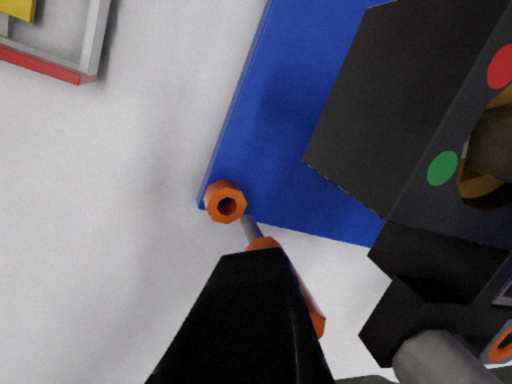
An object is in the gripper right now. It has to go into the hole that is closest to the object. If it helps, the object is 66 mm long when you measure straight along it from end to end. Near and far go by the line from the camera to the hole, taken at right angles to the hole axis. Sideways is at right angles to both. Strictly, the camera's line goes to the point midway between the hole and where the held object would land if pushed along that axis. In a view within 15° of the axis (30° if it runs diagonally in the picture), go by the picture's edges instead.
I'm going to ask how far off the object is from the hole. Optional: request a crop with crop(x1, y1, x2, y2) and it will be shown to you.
crop(190, 150, 290, 250)
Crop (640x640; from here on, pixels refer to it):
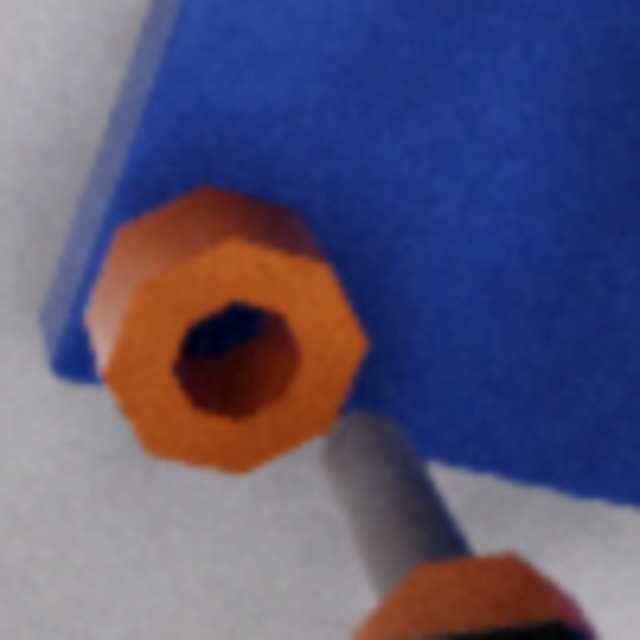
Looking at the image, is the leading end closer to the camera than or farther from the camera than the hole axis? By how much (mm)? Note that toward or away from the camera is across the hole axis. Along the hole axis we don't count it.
2 mm farther
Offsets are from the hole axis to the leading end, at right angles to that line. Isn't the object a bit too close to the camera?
No
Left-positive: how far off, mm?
-6 mm
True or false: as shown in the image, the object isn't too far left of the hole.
True
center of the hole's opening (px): (237, 361)
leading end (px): (352, 430)
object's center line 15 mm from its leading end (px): (404, 537)
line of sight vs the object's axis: 32°
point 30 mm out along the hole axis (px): (327, 567)
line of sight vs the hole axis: 29°
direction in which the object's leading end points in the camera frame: [-0.27, -0.39, 0.88]
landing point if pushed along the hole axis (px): (311, 353)
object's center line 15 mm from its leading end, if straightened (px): (408, 538)
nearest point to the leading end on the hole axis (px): (272, 441)
